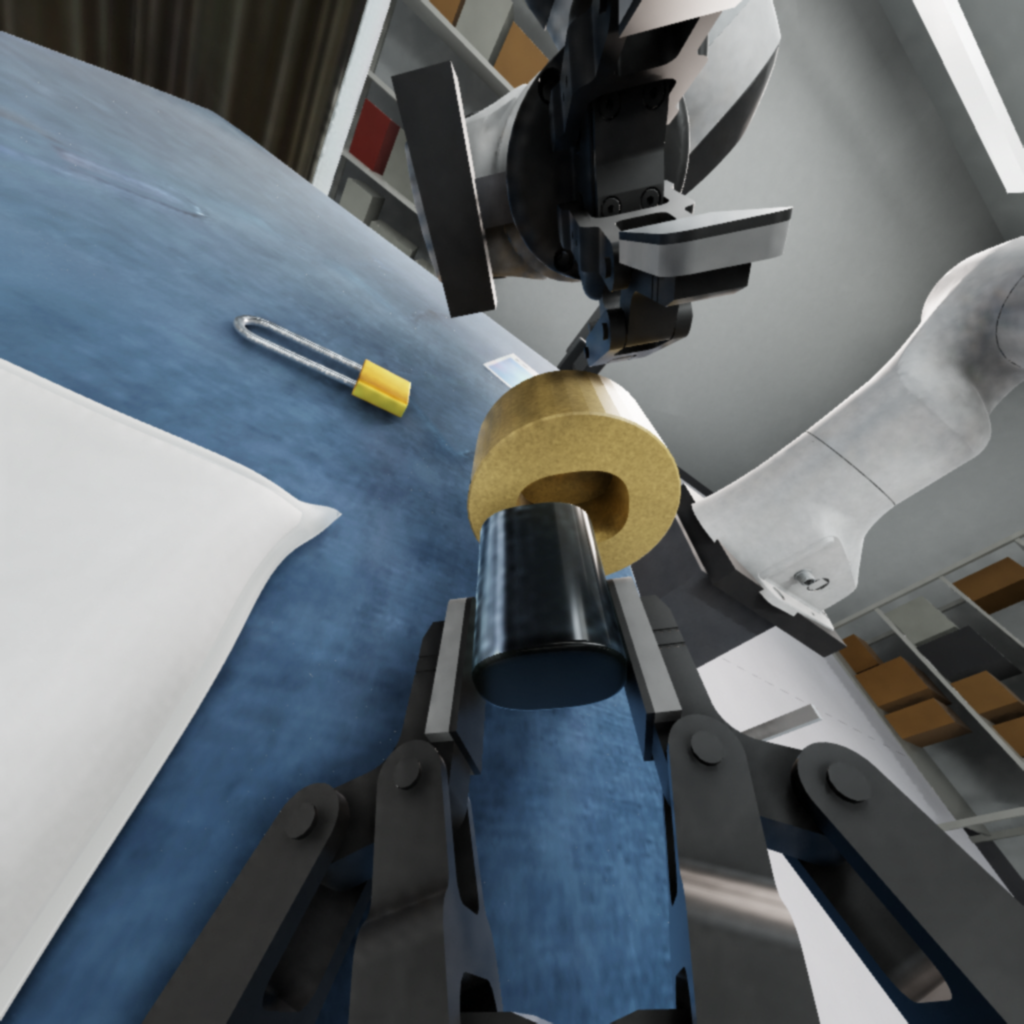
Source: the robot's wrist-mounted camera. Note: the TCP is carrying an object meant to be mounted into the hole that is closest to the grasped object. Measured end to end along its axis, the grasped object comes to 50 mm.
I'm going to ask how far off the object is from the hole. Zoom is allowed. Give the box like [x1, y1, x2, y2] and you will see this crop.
[410, 410, 730, 730]
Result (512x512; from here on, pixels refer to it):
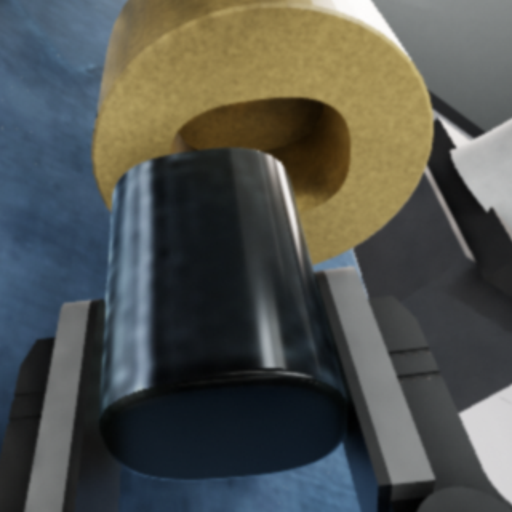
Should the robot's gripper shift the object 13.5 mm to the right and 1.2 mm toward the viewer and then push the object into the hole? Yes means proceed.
No. Swing the object's tail end 2.4° toward the viewer, pivoting on its leading end. Then make that move, and slide it straight in.
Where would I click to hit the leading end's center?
(202, 206)
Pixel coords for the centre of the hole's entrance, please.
(259, 163)
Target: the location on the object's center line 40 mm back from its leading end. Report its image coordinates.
(219, 378)
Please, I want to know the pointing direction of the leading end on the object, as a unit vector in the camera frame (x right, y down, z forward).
[-0.02, -0.64, 0.77]
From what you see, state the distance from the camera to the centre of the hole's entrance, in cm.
13.7 cm
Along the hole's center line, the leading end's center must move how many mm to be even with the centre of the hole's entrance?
10.5 mm
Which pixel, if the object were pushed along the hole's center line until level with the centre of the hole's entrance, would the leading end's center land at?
(200, 175)
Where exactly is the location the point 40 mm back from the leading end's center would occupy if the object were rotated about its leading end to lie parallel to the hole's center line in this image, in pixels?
(214, 373)
